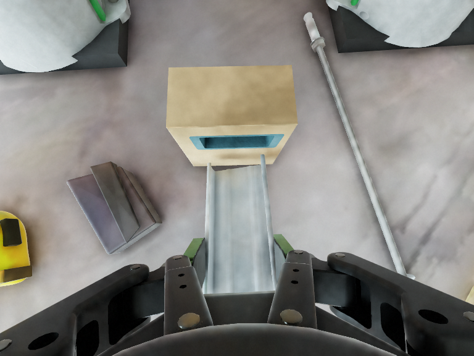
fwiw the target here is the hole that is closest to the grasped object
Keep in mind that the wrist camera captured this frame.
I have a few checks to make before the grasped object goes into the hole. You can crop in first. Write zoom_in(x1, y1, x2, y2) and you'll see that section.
zoom_in(140, 80, 390, 330)
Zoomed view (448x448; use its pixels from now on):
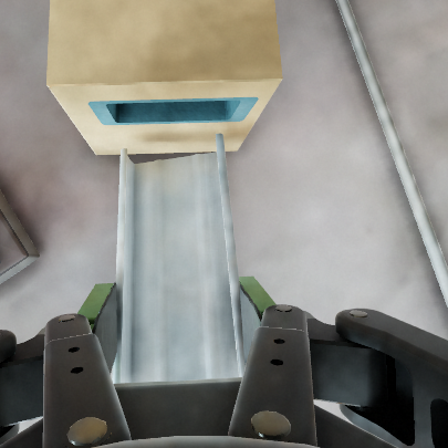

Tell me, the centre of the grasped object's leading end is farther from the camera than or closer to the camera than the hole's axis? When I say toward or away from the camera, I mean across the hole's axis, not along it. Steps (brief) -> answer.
Leading end at (174, 150), hole at (173, 112)
Gap along the axis ≈ 9.3 mm
Pushed straight in, it lands at (173, 131)
Its miss has a component of 19.1 px farther from the camera
Scale that way ≈ 0.79 px/mm
Offset = 19.1 / 0.79 = 24.2 mm
So: Farther

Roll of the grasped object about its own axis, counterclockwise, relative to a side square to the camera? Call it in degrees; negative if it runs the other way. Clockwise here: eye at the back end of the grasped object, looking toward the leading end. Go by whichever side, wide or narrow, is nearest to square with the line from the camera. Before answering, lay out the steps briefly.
Across its leading end, its midline runs from (125, 157) to (224, 142)
Square to the camera, that would run from (123, 152) to (224, 148)
So it's rolled about 13° counterclockwise
So: +13

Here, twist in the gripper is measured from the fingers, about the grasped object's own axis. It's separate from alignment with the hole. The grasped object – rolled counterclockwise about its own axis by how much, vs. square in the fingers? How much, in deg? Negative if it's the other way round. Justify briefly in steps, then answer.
Across its leading end, its midline runs from (125, 157) to (224, 142)
Square in the fingers, that would run from (123, 151) to (224, 148)
So it's rolled about 13° counterclockwise
So: +13

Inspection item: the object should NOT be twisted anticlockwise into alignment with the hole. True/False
True

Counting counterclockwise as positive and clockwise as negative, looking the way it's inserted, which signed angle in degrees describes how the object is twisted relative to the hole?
14°

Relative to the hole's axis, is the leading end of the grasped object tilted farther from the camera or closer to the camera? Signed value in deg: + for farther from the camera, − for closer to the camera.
+14

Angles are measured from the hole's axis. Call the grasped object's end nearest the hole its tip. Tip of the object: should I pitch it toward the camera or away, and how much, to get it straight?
Toward, 14°
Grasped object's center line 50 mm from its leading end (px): (177, 252)
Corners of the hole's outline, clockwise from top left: (105, 103), (241, 100), (232, 119), (113, 123)
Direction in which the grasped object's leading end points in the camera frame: [-0.03, -0.89, 0.45]
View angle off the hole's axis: 68°
